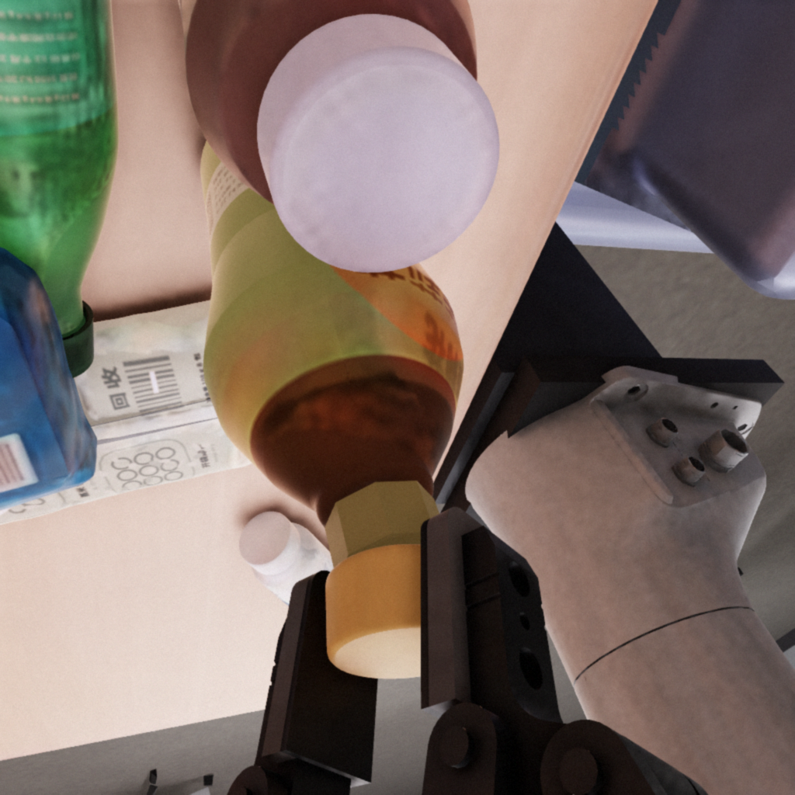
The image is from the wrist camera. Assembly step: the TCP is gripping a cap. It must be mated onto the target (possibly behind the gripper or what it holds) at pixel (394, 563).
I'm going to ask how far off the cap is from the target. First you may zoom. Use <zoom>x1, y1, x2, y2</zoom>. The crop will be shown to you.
<zoom>310, 460, 570, 720</zoom>
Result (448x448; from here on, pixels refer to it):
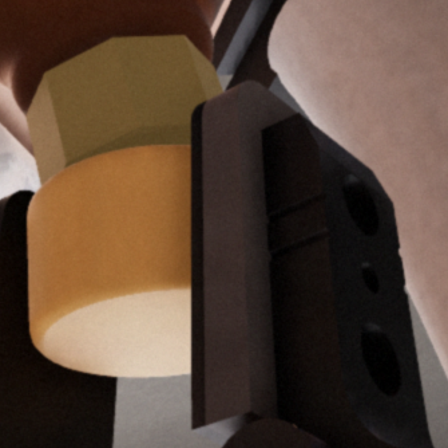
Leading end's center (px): (153, 201)
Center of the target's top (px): (146, 178)
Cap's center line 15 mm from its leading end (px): (163, 325)
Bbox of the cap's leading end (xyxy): [27, 139, 278, 253]
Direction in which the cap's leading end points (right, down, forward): [-0.07, -0.75, 0.66]
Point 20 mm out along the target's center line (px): (191, 334)
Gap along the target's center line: 3.4 mm
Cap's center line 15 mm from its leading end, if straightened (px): (188, 320)
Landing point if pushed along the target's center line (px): (146, 176)
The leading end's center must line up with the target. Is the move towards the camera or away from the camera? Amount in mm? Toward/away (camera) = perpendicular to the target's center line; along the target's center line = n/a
Away, 0.3 mm
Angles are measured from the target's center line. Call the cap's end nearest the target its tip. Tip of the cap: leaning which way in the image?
Right
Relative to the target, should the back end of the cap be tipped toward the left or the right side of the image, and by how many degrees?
Toward the right side, 11 degrees
